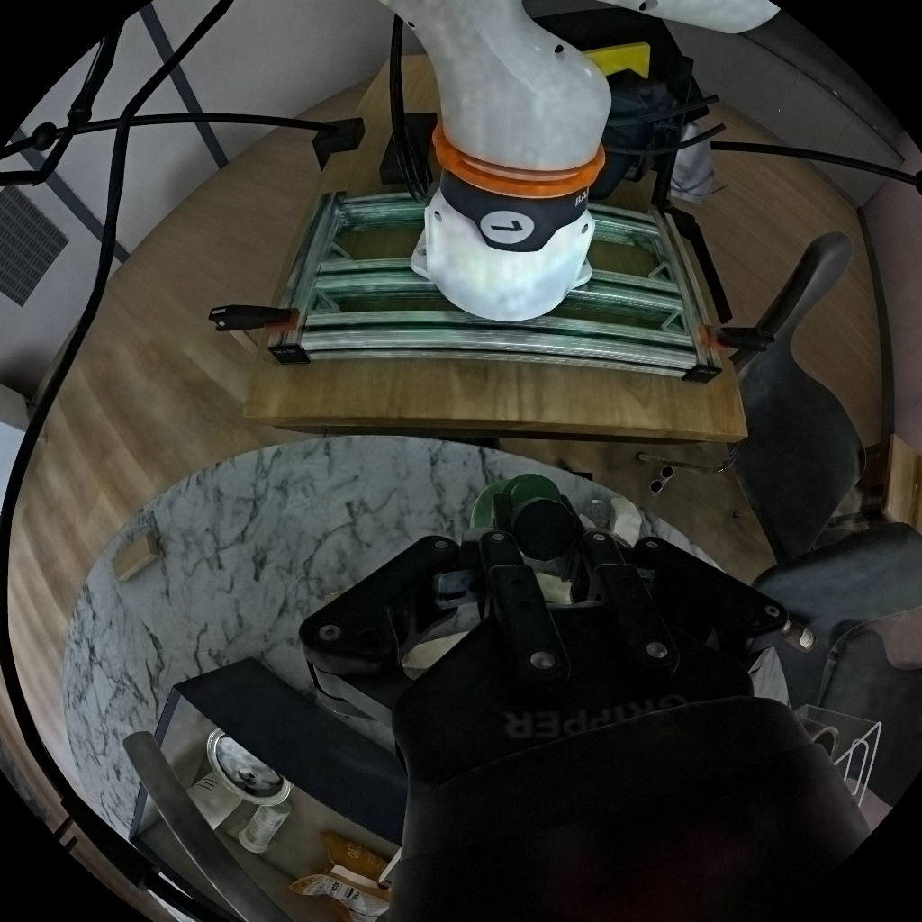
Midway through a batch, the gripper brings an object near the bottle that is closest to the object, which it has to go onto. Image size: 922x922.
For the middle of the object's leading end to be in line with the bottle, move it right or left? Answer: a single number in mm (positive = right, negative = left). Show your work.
Leading end at [537, 526], bottle at [537, 499]
Gap along the axis ≈ 6.3 mm
Pushed straight on, it lands at [534, 527]
Its miss has a component of 3.7 px left
Scale that way ≈ 2.42 px/mm
Offset = 3.7 / 2.42 = 1.5 mm
=> 1.5
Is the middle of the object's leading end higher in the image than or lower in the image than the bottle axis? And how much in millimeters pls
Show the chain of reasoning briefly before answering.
Leading end at [537, 526], bottle at [537, 499]
Gap along the axis ≈ 6.3 mm
Pushed straight on, it lands at [534, 527]
Its miss has a component of 27.9 px down in the image
Scale that way ≈ 2.47 px/mm
Offset = 27.9 / 2.47 = 11.3 mm
=> Lower, 11.3 mm
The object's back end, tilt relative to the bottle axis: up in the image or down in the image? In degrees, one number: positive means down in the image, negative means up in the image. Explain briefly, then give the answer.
Leading end at [537, 526]
10 mm back along its center line: [542, 529]
If it were straight, that would be at [542, 524]
The difference has a component of 4.9 px down in the image
At about 2.77 px/mm, that's 4.9 / 2.77 = 1.8 mm
Its back end leans asin(1.8 / 10) = 10° that way, so its leading end points up in the image
=> 10
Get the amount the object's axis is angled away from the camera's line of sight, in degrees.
12 deg
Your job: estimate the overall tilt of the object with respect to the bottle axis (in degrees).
10 deg
